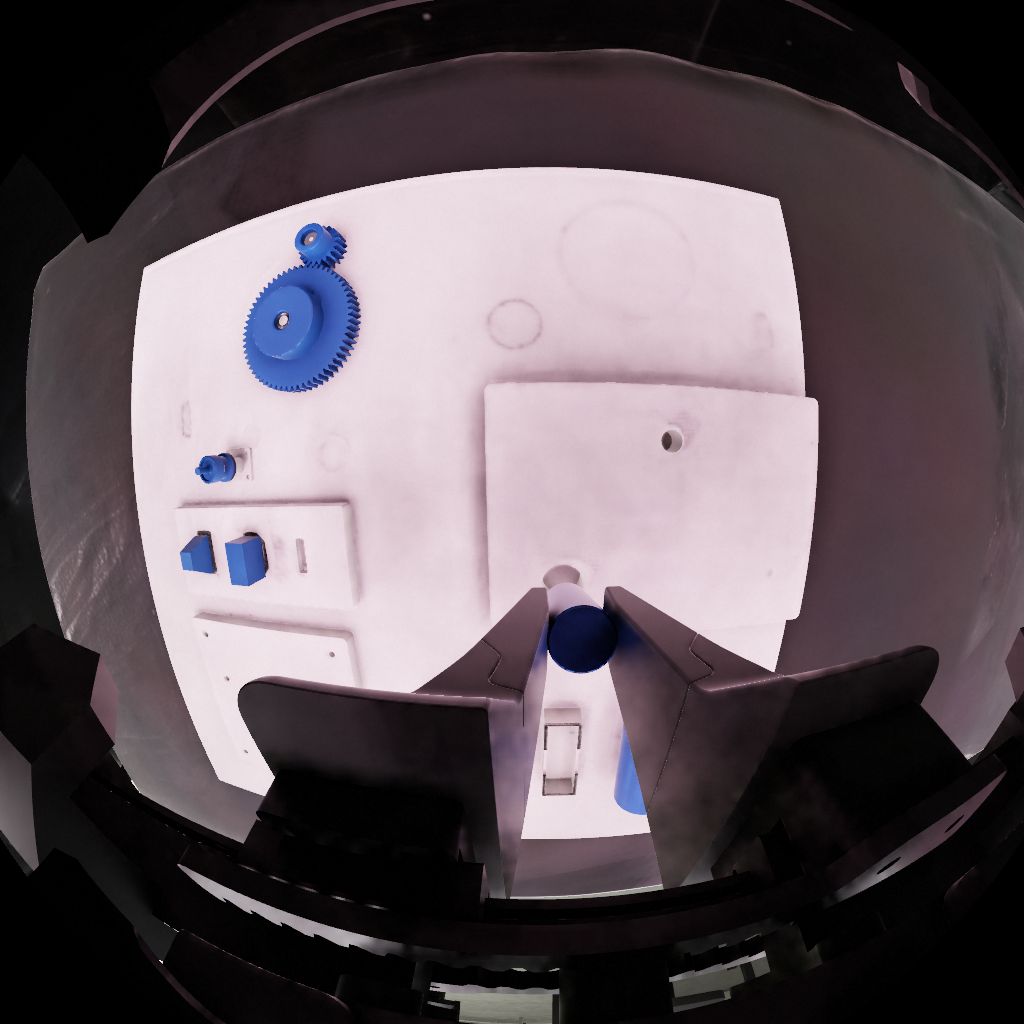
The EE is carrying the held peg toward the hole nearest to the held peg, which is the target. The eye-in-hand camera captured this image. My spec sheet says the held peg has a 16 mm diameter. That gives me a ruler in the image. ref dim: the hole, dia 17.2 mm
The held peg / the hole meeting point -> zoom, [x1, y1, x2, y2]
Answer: [450, 480, 720, 750]
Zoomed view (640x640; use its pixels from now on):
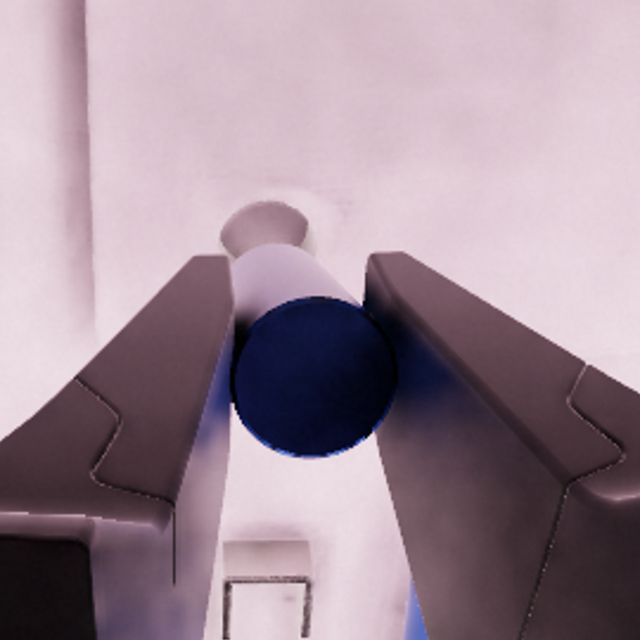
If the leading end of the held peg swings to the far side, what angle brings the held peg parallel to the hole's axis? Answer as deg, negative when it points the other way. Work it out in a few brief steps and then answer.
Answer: Leading end at x=275, y=298
50 mm back along its center line: x=314, y=380
If it were straight, that would be at x=308, y=492
The difference has a component of 101.7 px to the near side
At about 8.79 px/mm, that's 101.7 / 8.79 = 11.6 mm
Its rear end leans asin(11.6 / 50) = 13° that way, so its leading end points to the far side
=> -13
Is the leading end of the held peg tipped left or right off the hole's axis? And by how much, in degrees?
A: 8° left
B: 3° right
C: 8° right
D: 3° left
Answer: D
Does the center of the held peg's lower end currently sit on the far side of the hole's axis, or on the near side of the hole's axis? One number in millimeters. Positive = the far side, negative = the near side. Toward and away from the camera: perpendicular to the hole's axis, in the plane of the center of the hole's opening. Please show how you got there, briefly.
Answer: Leading end at x=275, y=298, hole at x=267, y=247
Gap along the axis ≈ 31.8 mm
Pushed straight in, it lands at x=262, y=227
Its miss has a component of 20.4 px to the near side
Scale that way ≈ 5.4 px/mm
Offset = 20.4 / 5.4 = 3.8 mm
=> -3.8
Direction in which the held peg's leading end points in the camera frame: [0.05, 0.07, 1.00]
